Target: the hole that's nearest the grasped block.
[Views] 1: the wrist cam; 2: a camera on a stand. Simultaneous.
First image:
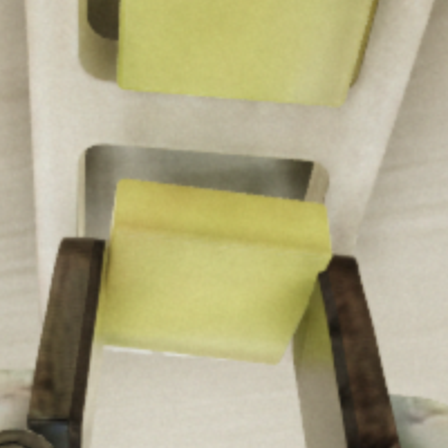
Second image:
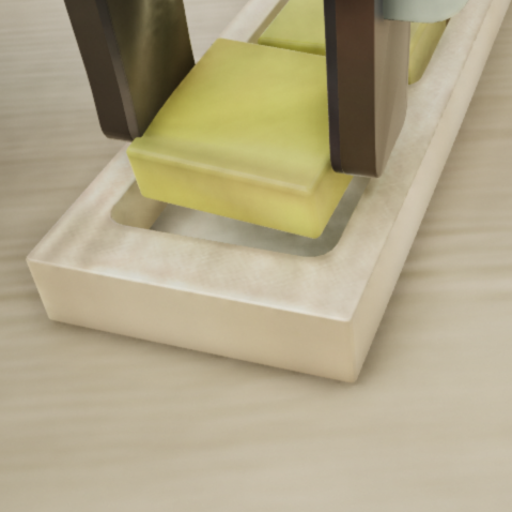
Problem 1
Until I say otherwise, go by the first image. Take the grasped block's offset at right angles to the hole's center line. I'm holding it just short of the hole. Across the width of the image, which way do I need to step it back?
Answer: To the left.
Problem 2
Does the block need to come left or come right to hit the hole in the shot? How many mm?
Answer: Left, 2.0 mm
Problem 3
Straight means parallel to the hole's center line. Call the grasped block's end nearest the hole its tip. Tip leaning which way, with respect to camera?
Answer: Toward the camera.
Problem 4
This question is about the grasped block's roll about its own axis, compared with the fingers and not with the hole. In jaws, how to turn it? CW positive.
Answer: -5.7°
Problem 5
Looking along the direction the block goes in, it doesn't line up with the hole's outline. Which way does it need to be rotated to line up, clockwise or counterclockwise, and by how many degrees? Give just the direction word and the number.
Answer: counterclockwise 4.5
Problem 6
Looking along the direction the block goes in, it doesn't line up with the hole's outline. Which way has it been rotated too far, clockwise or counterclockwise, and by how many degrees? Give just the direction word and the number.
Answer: clockwise 4.5
